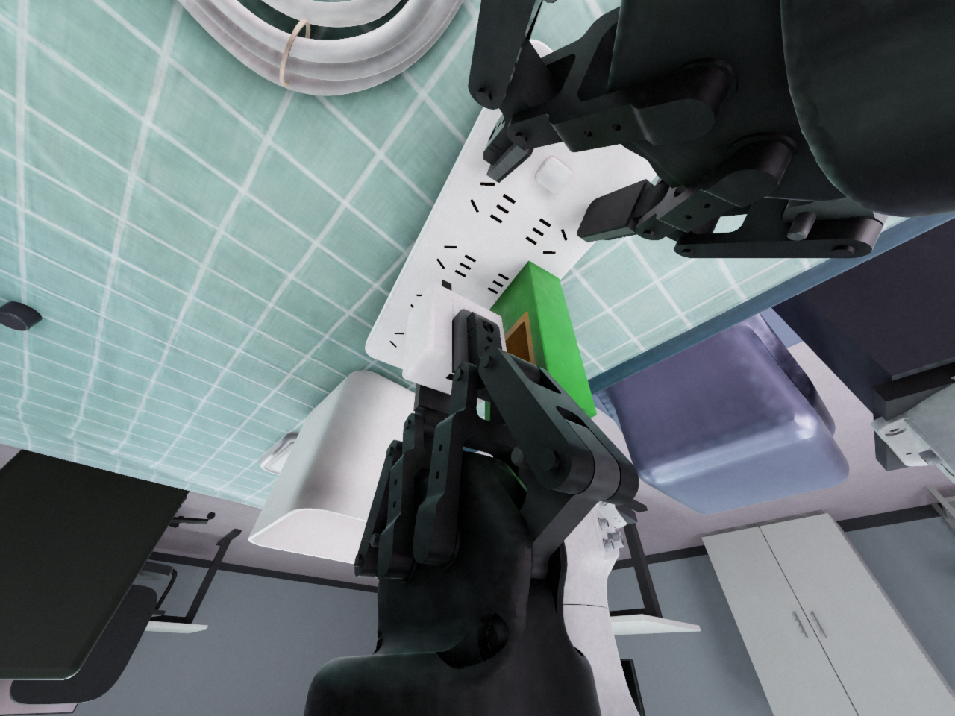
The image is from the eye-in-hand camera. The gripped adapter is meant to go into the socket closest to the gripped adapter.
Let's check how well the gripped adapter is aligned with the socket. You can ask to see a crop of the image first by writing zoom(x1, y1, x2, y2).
zoom(360, 260, 570, 470)
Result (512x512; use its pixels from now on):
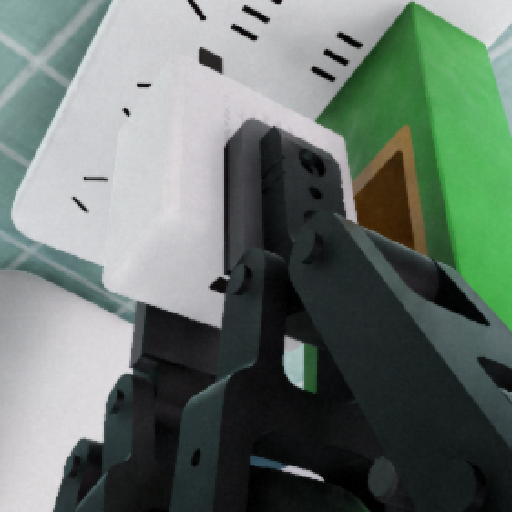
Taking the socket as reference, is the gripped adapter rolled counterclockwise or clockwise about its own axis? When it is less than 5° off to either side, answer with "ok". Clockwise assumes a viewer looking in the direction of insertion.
ok
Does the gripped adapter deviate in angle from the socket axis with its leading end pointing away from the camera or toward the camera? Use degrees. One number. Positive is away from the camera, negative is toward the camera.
7
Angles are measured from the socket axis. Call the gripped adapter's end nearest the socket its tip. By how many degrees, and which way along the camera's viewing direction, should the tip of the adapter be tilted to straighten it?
7° toward the camera
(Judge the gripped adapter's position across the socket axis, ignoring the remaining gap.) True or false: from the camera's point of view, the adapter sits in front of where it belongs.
False
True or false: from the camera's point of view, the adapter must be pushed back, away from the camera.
False
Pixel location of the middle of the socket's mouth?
(369,263)
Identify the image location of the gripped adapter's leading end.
(321,242)
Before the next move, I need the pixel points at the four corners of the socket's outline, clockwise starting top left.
(401,145), (423,317), (334,391), (329,223)
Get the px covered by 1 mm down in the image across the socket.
4.7
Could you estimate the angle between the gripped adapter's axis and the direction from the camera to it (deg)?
59
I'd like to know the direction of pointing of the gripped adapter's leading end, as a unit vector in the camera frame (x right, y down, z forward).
[0.81, 0.34, 0.47]
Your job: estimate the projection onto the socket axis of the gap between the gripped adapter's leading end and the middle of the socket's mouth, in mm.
4.4
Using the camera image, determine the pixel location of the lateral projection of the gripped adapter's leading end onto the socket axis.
(352,256)
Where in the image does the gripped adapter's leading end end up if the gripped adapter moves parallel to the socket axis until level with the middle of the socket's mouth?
(337,249)
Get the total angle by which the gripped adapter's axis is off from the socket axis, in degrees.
7
